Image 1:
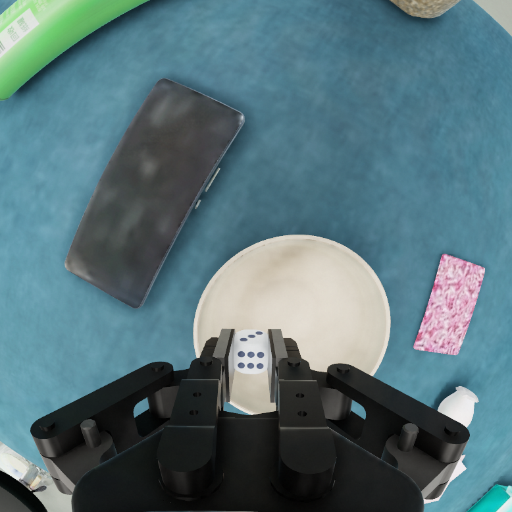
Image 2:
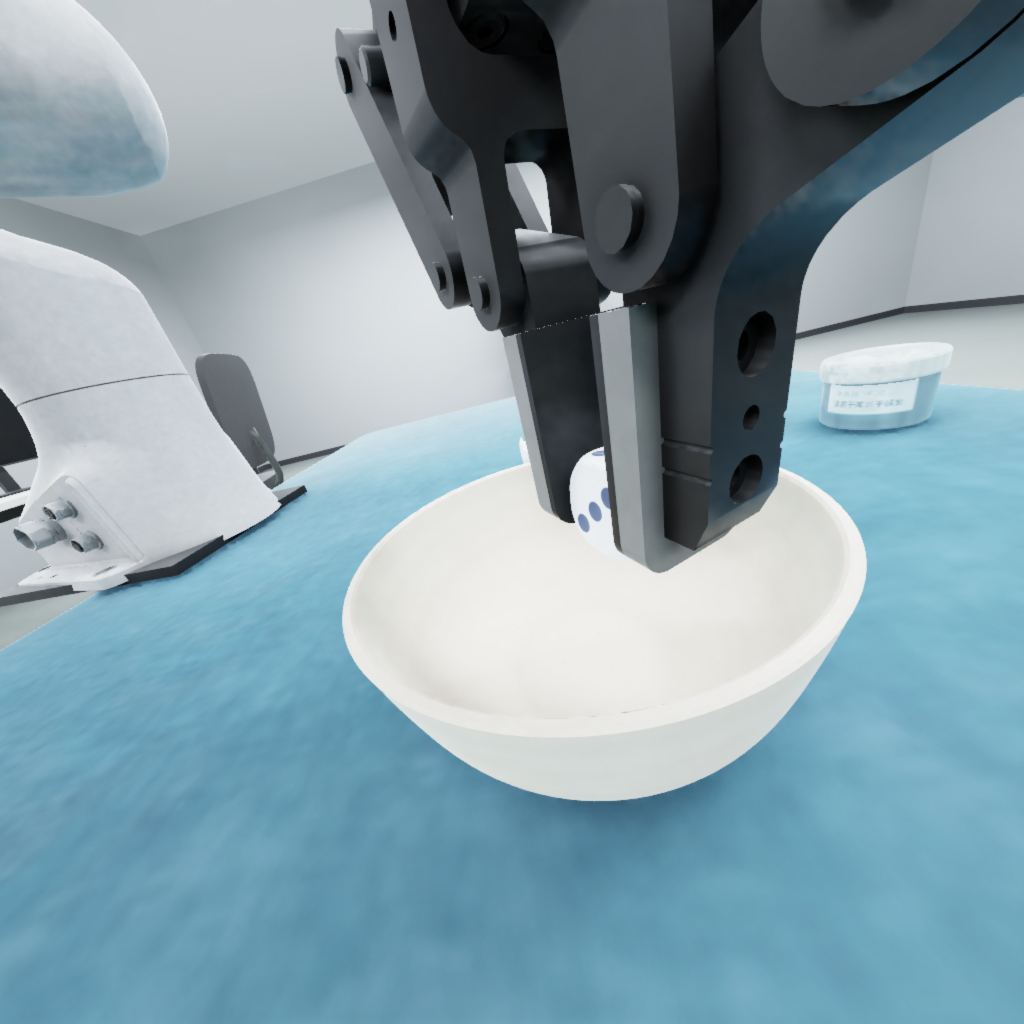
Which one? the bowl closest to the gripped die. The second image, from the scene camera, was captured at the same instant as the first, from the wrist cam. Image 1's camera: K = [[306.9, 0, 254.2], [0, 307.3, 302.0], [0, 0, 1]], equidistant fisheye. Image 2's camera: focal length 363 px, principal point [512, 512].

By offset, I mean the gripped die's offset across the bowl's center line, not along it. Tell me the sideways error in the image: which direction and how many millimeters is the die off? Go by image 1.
Left, 25.0 mm
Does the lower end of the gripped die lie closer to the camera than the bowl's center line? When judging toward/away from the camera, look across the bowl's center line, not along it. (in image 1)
Yes
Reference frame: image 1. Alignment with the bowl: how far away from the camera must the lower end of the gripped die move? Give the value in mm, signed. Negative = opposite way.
6.0
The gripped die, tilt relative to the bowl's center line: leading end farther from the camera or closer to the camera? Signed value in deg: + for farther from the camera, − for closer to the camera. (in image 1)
-5
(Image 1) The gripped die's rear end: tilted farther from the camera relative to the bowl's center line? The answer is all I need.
Yes
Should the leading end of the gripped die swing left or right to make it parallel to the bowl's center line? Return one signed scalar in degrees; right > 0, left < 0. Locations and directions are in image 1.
-2
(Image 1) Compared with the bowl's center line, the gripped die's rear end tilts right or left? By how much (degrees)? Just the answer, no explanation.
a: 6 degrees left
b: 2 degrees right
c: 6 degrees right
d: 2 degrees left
d
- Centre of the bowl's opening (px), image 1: [296, 339]
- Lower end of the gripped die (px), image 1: [251, 343]
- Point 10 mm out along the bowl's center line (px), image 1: [299, 347]
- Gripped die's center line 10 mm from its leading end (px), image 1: [251, 352]
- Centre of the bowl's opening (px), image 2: [564, 519]
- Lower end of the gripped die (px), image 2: [633, 539]
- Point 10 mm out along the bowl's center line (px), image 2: [557, 485]
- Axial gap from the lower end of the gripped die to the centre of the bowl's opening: 4.0 mm
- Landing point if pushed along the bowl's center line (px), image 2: [635, 555]
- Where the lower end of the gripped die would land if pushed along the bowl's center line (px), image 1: [250, 340]
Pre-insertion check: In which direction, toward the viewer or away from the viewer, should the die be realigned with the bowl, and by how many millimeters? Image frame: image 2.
Away from the viewer, 21.2 mm
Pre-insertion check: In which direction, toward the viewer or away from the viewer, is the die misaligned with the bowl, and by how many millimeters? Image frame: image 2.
Toward the viewer, 21.2 mm
